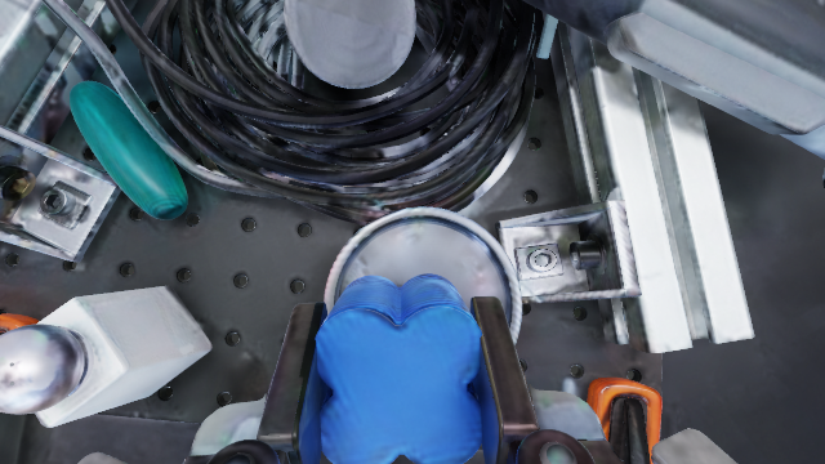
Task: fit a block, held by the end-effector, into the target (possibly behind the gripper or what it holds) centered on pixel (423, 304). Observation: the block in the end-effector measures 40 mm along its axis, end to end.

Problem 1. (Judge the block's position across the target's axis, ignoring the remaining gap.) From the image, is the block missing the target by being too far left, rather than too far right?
Yes
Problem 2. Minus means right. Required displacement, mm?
-7 mm
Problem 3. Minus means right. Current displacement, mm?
7 mm
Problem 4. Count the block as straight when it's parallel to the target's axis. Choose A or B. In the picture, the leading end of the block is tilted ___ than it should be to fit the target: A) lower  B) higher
B
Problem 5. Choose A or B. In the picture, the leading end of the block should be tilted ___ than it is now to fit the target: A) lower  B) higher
A
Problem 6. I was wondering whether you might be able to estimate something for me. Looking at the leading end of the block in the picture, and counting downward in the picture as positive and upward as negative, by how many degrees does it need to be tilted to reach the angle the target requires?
+10°
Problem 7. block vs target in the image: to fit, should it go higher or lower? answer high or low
high
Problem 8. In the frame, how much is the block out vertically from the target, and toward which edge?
8 mm, toward the bottom edge
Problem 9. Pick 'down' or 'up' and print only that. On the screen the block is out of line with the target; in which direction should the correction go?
up
